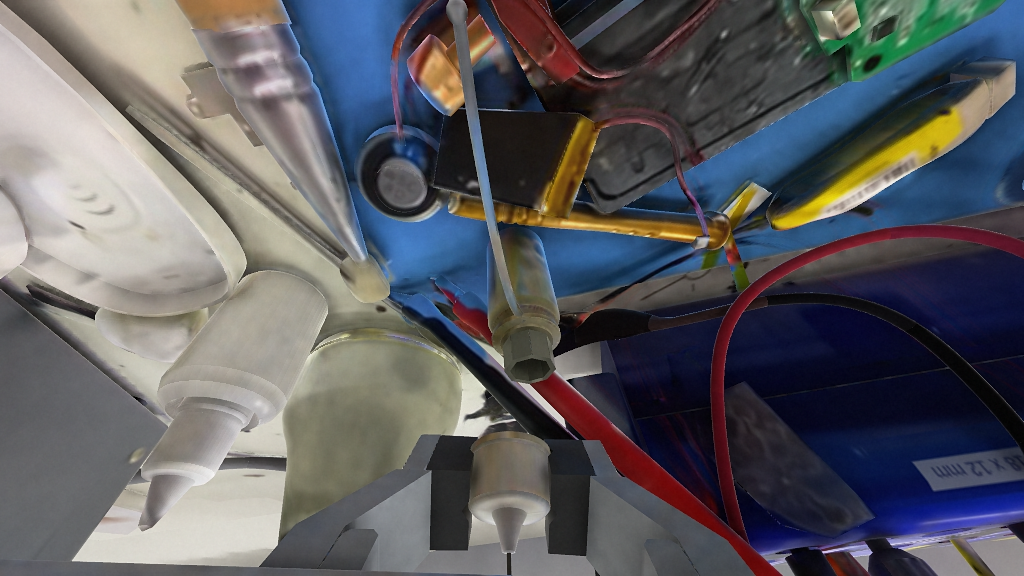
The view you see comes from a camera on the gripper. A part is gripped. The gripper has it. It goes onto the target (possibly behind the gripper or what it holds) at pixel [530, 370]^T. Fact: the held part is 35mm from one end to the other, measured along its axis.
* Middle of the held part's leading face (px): (510, 453)
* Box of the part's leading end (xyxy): [470, 431, 550, 472]
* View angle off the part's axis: 63°
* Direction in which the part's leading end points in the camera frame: [0.01, -0.58, 0.81]
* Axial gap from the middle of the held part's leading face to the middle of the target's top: 17 mm
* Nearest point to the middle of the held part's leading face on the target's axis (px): (538, 435)
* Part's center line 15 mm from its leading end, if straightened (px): (514, 528)
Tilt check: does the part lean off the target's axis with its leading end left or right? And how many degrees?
4° right
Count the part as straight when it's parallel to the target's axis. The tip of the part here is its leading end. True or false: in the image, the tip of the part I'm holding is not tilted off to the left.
True
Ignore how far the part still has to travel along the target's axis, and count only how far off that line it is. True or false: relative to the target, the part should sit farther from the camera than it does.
False
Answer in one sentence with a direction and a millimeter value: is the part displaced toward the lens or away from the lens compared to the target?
It is displaced 9 mm away from the lens.
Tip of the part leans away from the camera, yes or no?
Yes
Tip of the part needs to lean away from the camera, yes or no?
No
